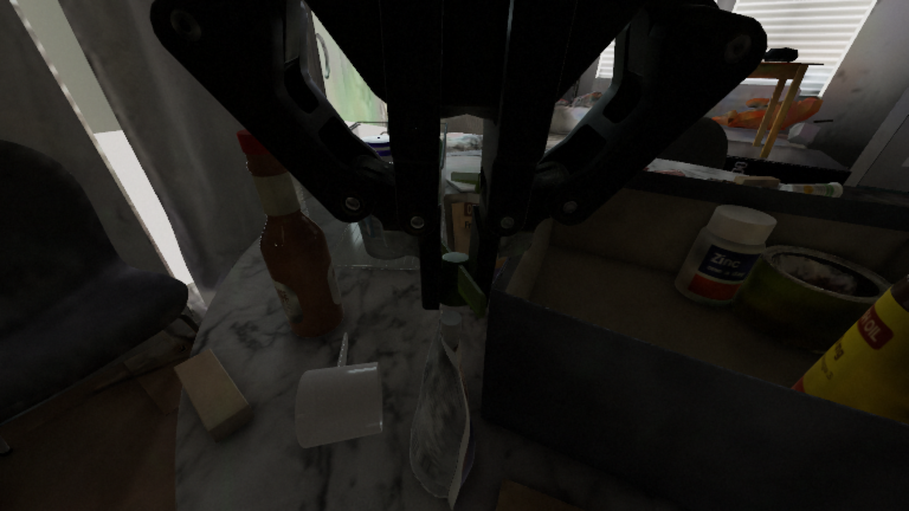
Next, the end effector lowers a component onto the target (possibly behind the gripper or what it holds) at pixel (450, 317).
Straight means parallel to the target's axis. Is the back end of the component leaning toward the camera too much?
No

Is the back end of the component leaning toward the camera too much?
No

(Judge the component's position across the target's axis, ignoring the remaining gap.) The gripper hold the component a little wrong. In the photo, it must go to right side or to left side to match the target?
Left side
